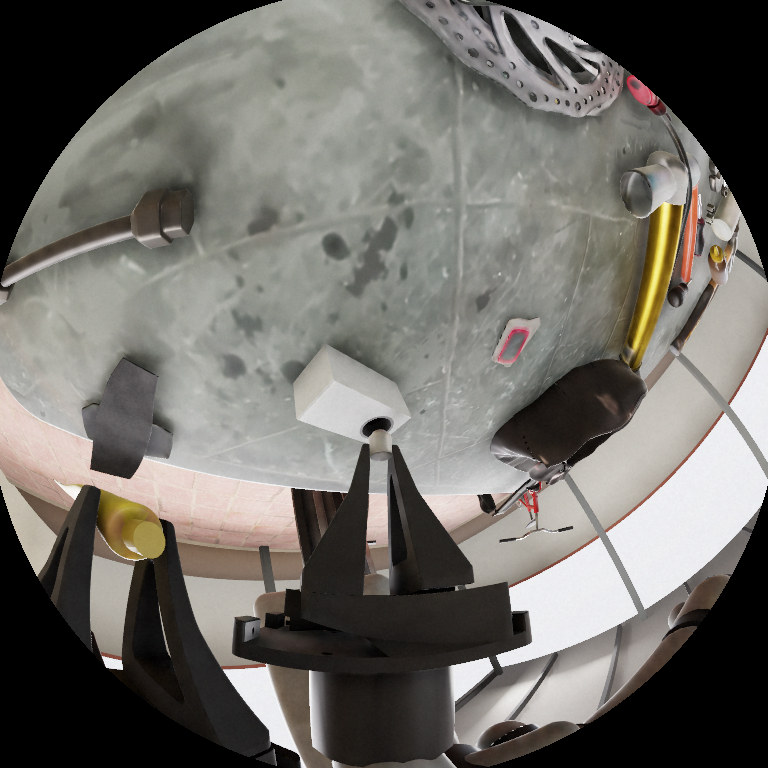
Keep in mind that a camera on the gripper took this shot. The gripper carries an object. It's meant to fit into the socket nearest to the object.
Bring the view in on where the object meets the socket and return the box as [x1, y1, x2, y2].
[340, 380, 440, 480]
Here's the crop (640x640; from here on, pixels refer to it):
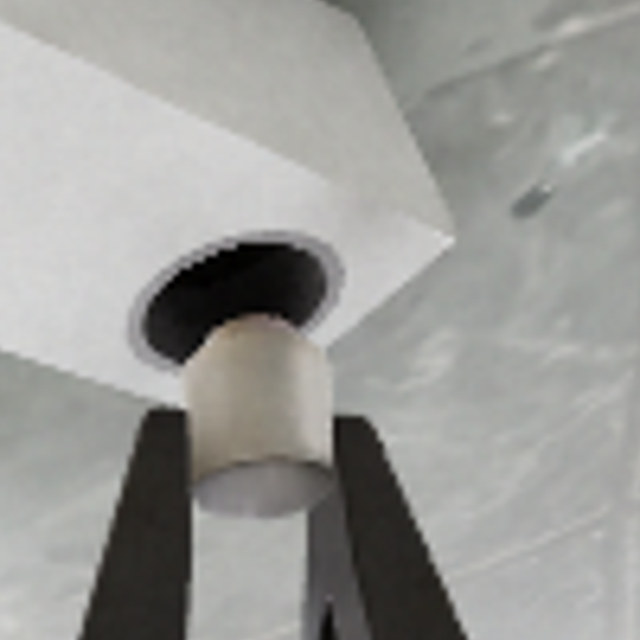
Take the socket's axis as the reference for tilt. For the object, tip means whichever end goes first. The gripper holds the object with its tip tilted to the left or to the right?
The tip is tilted to the right.
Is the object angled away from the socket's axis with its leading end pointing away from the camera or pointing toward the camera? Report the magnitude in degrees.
1° toward
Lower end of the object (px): (251,338)
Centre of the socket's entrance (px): (236,306)
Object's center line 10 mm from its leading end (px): (262,443)
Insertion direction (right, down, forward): [-0.29, -0.67, 0.68]
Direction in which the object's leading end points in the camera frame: [-0.10, -0.74, 0.67]
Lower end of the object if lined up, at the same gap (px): (248,342)
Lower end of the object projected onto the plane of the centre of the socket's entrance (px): (238,303)
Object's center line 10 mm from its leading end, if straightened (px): (286,435)
